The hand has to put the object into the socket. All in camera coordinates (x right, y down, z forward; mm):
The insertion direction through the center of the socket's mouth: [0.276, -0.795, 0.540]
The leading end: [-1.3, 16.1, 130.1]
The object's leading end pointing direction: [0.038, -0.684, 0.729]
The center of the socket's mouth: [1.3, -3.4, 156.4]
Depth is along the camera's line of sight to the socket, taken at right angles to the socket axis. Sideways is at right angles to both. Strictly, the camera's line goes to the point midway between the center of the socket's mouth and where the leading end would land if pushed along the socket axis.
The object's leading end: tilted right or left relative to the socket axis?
Left
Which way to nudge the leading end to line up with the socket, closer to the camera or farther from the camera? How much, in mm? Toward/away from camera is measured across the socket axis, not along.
12 mm farther
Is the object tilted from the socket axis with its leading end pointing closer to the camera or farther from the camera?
Farther
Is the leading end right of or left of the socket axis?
Right
